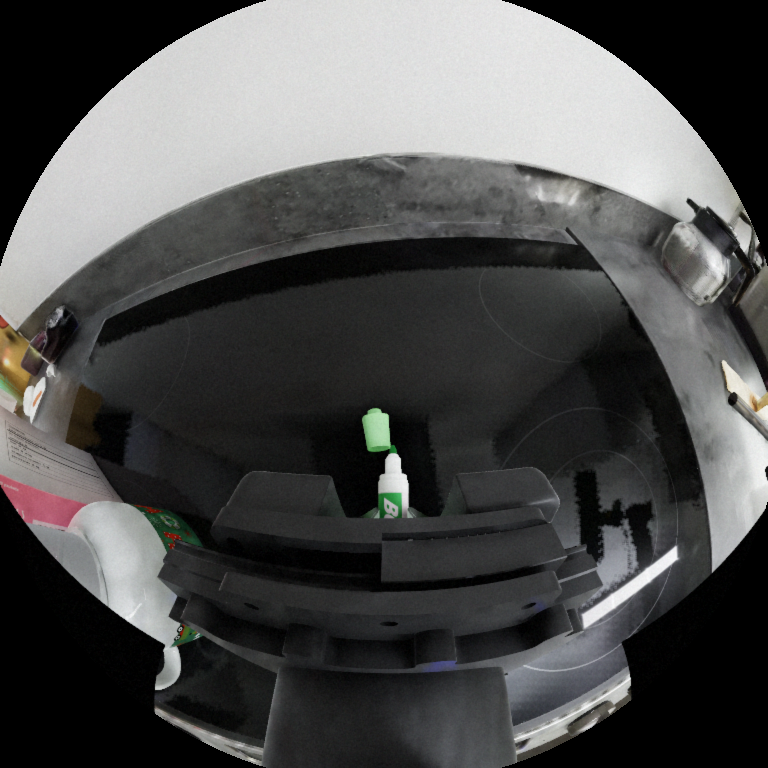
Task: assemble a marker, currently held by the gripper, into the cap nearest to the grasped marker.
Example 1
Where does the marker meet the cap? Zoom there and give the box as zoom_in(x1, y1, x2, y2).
zoom_in(340, 400, 440, 500)
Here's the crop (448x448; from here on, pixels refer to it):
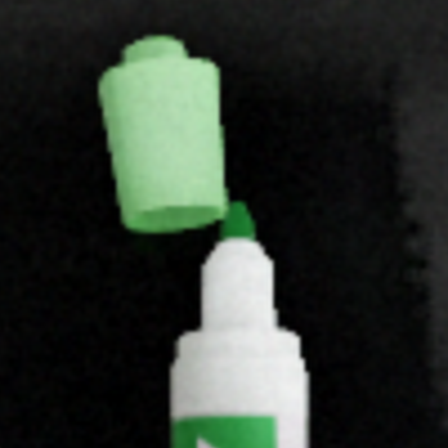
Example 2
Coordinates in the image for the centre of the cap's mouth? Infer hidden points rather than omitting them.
[175, 218]
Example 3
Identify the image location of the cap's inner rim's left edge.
[128, 224]
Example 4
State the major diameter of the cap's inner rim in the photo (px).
93 px
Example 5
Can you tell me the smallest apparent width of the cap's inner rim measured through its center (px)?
23 px
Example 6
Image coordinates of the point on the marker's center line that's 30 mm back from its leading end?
[239, 419]
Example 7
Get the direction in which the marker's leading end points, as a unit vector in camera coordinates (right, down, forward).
[0.00, -0.87, 0.49]
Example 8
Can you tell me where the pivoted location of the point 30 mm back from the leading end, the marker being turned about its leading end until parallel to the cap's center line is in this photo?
[269, 417]
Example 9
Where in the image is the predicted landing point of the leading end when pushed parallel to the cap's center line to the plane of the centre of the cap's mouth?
[234, 180]
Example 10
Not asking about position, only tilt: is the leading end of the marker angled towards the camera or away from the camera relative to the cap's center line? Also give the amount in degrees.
Away, 2 degrees
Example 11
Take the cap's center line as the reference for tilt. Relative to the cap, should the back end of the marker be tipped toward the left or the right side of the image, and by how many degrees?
Toward the right side, 7 degrees
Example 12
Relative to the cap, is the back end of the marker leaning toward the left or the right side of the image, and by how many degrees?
Toward the left side, 7 degrees
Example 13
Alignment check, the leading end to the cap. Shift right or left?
Left
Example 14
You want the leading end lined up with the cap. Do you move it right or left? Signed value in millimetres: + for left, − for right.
9.1
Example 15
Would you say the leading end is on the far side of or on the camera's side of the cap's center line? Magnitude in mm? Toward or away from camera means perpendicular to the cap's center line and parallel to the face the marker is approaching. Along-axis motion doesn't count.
Hard to tell from this view: somewhere between 27.0 mm to the camera's side and 15.0 mm to the camera's side. I'd look again from closer, or from another side.
